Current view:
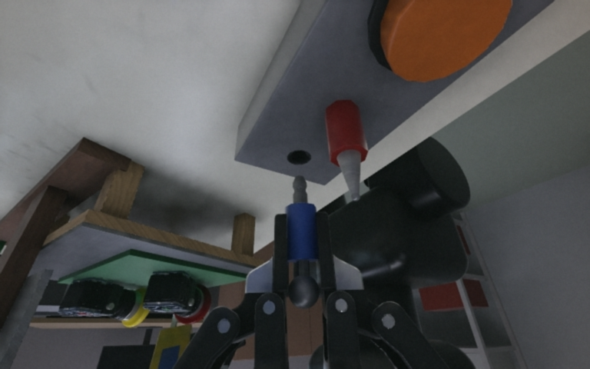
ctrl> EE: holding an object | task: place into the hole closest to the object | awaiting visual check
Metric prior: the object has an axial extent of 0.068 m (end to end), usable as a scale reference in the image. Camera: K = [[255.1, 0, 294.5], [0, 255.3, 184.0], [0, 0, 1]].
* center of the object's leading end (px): [299, 177]
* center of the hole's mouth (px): [299, 157]
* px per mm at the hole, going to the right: 1.6
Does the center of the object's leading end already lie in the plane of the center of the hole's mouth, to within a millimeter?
no
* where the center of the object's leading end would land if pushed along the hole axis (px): [298, 151]
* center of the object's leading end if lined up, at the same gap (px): [300, 182]
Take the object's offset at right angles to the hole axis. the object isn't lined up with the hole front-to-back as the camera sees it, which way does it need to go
back, away from the camera
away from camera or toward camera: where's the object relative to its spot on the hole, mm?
toward camera, 5.9 mm
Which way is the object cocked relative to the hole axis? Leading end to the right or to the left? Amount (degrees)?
0 deg
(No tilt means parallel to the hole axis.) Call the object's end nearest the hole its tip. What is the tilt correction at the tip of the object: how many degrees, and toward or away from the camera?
8° away from the camera
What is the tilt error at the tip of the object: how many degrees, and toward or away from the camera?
8° toward the camera
